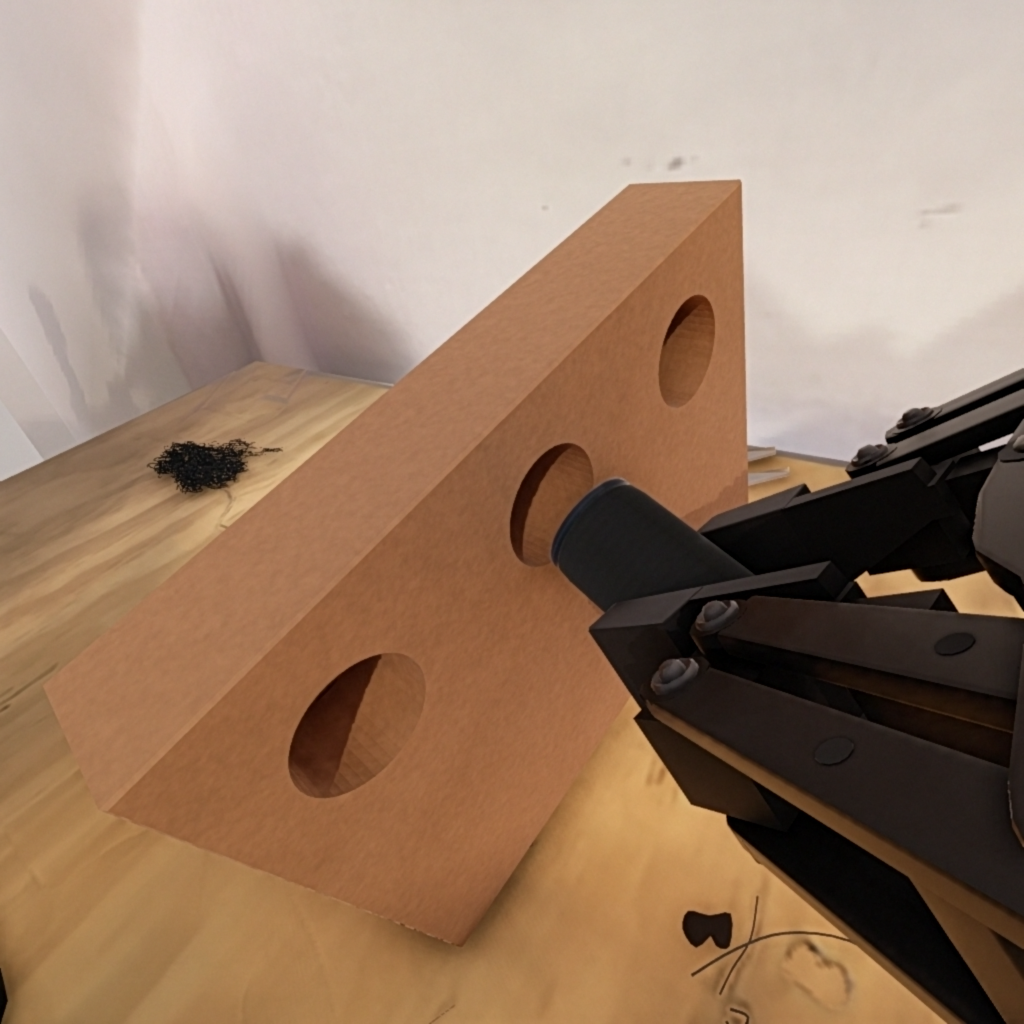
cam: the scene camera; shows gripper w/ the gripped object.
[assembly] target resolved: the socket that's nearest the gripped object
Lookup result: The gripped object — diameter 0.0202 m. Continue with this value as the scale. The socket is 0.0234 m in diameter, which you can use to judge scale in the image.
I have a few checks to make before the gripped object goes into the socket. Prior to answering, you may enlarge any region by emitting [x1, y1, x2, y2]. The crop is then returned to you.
[430, 380, 710, 660]
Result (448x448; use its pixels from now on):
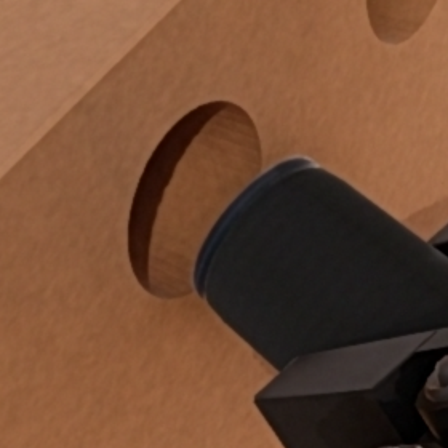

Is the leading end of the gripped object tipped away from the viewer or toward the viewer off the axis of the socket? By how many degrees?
9° toward

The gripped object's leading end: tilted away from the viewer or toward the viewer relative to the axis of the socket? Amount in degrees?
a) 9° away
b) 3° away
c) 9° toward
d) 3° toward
c

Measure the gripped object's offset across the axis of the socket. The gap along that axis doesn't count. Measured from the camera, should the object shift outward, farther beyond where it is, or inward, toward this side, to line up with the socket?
Inward

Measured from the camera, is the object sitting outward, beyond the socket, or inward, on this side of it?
Outward

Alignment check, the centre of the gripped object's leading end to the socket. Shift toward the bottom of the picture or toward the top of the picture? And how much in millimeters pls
0.3 mm up

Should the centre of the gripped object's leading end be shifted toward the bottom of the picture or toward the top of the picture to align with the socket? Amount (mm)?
0.3 mm up

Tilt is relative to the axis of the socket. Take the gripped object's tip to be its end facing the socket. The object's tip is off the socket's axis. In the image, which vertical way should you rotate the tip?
Down

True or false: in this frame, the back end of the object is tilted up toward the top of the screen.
False

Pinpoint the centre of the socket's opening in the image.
(199, 202)

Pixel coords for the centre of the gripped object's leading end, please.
(253, 226)

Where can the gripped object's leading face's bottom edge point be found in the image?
(200, 295)

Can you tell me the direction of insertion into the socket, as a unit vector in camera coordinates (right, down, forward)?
[-0.72, -0.32, 0.61]

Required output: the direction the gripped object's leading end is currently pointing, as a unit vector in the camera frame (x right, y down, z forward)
[-0.67, -0.59, 0.45]

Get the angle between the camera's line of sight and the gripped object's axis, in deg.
70

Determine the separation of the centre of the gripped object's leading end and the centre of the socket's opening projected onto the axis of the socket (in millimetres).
5.8

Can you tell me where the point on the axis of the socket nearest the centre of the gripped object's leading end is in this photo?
(240, 218)

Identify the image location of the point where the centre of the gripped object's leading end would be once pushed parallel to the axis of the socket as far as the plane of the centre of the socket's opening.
(212, 210)

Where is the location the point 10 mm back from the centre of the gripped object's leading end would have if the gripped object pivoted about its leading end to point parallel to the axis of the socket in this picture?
(330, 258)

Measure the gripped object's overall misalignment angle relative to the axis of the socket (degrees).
19
